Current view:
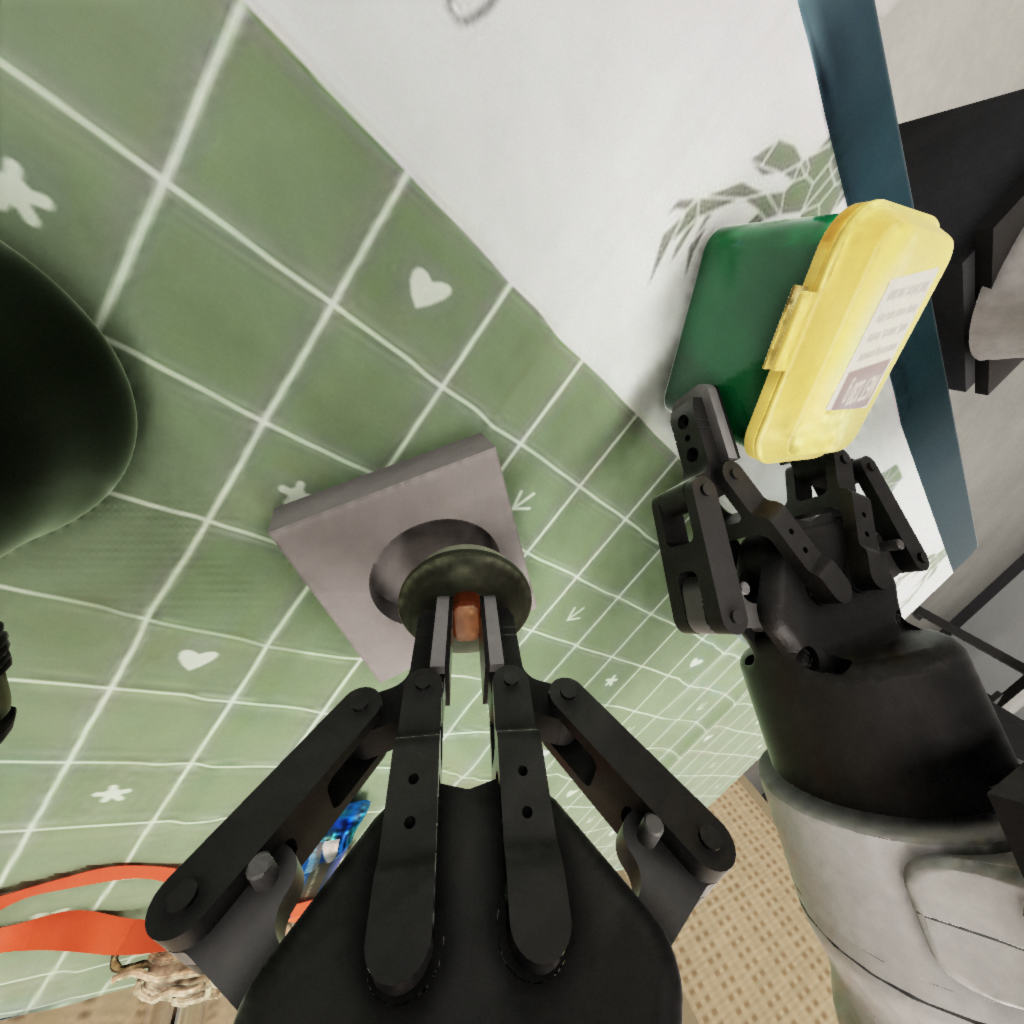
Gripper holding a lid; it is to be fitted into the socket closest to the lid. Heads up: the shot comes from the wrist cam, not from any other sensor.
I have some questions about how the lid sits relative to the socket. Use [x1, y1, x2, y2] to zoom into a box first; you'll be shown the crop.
[280, 440, 560, 720]
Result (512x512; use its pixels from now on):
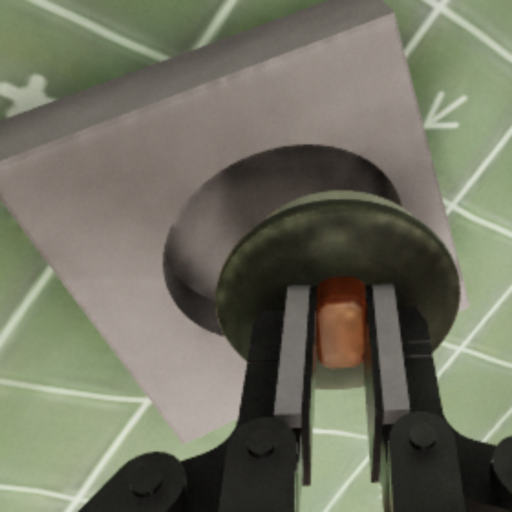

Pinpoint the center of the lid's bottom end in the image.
(340, 268)

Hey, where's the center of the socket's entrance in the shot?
(291, 249)

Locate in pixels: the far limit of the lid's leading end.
(363, 334)

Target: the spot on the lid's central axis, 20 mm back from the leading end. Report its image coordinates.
(340, 324)

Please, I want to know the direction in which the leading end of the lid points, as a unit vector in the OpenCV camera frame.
[-0.11, -0.49, 0.87]

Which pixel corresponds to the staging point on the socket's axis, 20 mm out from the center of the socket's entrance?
(309, 301)

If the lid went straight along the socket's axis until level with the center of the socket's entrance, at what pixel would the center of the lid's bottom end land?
(332, 250)

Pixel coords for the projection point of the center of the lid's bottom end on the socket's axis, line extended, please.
(297, 268)

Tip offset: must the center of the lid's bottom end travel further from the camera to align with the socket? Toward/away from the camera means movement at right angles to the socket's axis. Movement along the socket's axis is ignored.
no

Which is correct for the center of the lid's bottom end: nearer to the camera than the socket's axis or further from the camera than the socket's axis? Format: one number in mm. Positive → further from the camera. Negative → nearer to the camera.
5.9

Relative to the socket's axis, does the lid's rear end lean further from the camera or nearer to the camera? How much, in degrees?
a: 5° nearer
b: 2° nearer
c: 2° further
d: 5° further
a

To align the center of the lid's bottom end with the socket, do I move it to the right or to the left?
left
